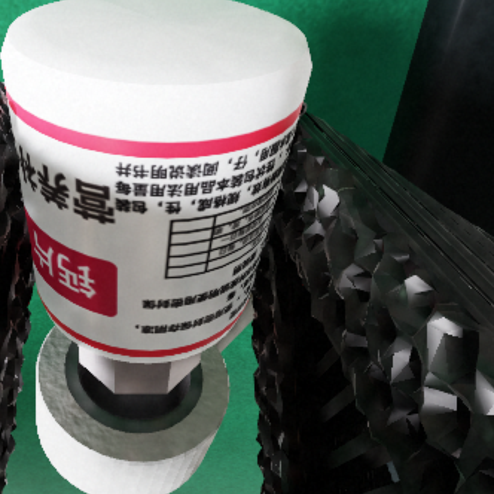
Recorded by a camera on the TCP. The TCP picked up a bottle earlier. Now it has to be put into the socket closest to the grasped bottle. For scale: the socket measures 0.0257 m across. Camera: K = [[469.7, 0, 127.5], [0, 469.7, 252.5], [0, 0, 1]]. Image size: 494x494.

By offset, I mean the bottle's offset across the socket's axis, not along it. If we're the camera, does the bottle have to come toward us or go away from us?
away from us
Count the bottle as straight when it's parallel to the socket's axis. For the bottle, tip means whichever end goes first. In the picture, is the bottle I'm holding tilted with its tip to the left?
No
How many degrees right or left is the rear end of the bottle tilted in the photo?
6° left.
